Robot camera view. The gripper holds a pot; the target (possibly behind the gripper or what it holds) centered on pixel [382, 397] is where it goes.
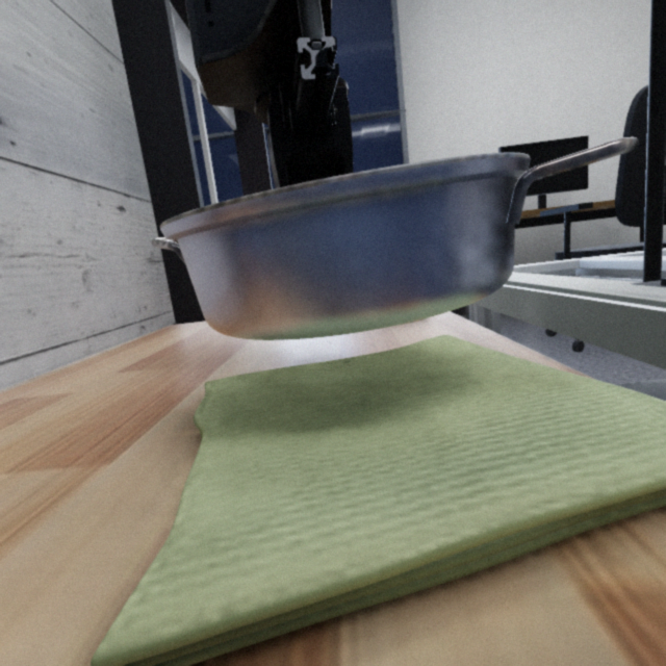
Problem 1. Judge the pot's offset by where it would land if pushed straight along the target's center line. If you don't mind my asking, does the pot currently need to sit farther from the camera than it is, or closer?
closer

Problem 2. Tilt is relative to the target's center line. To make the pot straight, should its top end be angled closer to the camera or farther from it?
It should be angled farther from the camera.

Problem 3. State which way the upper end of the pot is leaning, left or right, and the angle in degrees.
Left, 3 degrees

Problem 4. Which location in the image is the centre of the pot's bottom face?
(355, 299)

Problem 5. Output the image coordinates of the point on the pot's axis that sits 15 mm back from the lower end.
(347, 249)

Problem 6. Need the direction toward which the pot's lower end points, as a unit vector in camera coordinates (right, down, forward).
[0.17, 0.95, 0.25]

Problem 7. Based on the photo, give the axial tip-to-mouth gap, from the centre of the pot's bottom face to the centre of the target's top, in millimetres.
25

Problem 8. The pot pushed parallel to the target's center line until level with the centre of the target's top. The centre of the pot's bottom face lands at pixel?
(364, 378)
